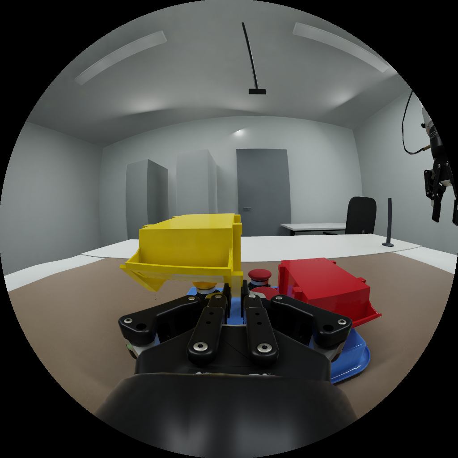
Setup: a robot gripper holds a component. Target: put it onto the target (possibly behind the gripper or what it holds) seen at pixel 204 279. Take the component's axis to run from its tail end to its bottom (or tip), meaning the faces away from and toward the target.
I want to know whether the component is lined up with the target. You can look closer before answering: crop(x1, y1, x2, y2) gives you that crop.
crop(140, 190, 280, 330)
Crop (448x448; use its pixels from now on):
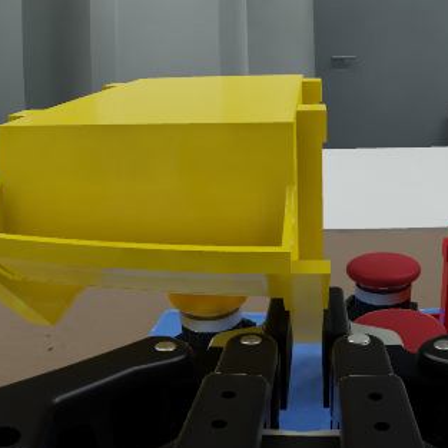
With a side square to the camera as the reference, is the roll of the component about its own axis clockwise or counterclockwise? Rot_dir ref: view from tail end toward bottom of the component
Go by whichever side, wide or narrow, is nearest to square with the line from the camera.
clockwise
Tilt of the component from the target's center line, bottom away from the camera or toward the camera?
away
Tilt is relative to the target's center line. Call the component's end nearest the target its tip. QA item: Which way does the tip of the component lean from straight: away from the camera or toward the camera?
The tip leans 4.4° away from the camera.
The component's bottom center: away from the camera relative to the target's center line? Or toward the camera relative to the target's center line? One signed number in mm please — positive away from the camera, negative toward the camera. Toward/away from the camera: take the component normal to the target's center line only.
-2
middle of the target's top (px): [207, 285]
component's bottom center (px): [204, 254]
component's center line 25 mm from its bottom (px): [200, 204]
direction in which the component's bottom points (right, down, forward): [0.02, 0.98, 0.19]
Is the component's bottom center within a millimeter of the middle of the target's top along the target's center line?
no
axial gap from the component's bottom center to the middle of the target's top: 17 mm
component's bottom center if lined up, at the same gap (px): [205, 252]
